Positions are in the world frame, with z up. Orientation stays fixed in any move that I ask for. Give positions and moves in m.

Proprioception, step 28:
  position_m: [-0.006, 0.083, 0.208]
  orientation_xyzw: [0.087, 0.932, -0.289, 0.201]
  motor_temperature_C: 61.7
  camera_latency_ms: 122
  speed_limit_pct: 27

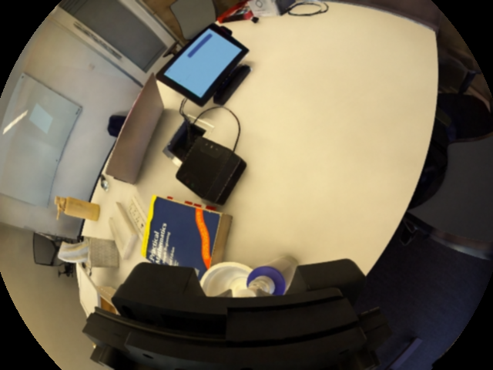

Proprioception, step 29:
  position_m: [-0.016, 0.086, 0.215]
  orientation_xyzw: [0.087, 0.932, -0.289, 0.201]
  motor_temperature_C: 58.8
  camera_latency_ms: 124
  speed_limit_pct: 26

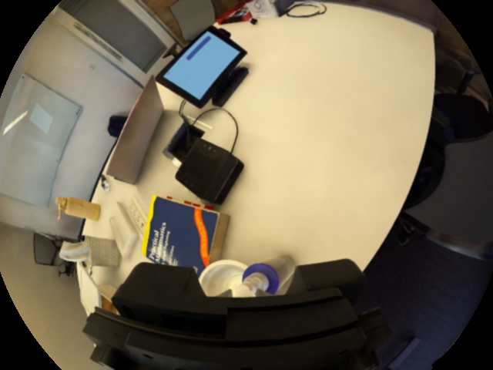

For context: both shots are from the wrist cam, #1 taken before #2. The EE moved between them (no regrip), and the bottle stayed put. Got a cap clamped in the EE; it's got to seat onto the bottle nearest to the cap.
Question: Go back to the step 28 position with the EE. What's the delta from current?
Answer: [0.010, -0.003, -0.007]
